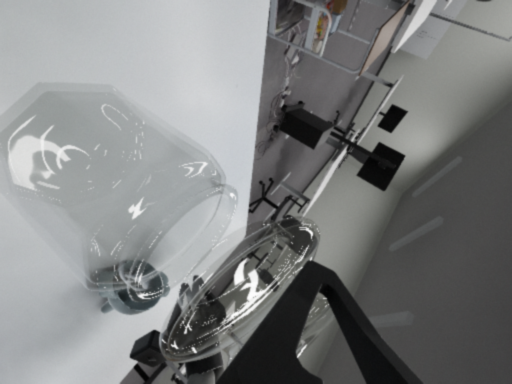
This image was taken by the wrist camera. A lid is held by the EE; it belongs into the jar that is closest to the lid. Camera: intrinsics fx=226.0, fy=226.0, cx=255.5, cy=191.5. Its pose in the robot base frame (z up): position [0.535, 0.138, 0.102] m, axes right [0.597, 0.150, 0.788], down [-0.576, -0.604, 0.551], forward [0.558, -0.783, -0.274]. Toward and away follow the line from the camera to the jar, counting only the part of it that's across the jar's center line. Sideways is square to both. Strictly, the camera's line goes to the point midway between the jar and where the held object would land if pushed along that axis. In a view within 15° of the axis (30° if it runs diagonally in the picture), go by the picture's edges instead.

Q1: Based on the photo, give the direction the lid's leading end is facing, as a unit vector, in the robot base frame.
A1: [0.27, -0.15, -0.95]

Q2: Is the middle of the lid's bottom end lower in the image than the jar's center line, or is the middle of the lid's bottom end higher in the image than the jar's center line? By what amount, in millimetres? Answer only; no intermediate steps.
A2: higher, 5.4 mm

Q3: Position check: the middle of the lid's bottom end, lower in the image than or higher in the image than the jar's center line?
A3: higher

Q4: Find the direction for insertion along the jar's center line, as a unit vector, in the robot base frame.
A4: [0.00, 0.00, -1.00]
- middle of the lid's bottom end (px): (234, 264)
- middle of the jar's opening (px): (194, 242)
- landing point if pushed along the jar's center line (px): (190, 227)
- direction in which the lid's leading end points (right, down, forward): [-0.61, -0.59, 0.53]

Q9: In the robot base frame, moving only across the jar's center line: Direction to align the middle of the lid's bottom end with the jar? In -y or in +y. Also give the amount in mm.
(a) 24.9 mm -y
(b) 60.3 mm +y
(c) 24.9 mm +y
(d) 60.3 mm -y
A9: a

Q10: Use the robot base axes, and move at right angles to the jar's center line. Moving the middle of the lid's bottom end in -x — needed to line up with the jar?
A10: no

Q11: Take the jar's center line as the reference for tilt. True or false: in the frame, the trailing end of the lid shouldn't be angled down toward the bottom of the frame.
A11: True

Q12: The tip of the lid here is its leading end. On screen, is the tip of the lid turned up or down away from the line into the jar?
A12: up
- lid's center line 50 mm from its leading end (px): (295, 346)

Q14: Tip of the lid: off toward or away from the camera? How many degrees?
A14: Away, 13°

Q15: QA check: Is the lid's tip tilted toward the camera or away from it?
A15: The tip is tilted 13° away from the camera.
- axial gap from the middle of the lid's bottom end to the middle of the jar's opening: 36.5 mm
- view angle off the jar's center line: 70°

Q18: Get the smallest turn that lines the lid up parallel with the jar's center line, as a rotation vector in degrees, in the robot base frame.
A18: [9, 16, 0]
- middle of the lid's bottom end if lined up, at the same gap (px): (233, 275)

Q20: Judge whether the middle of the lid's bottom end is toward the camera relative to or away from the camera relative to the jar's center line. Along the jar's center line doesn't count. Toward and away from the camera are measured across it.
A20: toward

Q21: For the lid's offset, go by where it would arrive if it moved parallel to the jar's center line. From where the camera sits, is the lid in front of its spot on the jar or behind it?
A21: in front
